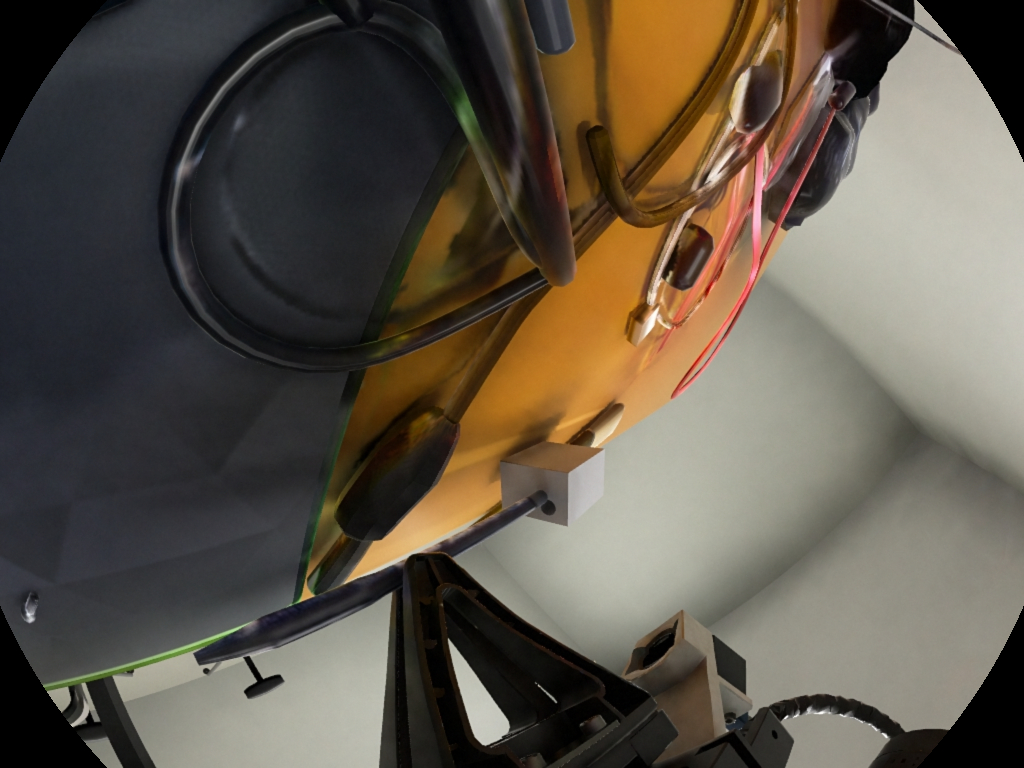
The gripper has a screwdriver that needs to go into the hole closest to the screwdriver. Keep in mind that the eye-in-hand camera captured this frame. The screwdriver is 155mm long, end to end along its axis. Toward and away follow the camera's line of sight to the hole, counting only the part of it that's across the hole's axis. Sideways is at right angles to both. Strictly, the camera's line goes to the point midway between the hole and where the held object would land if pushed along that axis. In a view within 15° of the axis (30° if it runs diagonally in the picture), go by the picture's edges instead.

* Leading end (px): [541, 496]
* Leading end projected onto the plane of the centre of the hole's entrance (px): [543, 495]
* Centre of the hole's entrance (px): [547, 507]
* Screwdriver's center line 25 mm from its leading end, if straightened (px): [510, 516]
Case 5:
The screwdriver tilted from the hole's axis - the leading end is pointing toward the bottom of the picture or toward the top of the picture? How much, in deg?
Down, 1°
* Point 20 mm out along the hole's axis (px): [525, 523]
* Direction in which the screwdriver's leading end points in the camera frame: [0.51, -0.02, 0.86]
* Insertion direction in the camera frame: [0.58, -0.11, 0.81]
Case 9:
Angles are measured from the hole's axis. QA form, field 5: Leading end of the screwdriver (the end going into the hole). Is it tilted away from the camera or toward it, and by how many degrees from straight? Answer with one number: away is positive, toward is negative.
7°
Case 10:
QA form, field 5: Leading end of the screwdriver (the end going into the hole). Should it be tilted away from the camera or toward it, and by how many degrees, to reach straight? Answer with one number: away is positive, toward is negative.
-7°
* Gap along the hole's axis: 2.3 mm
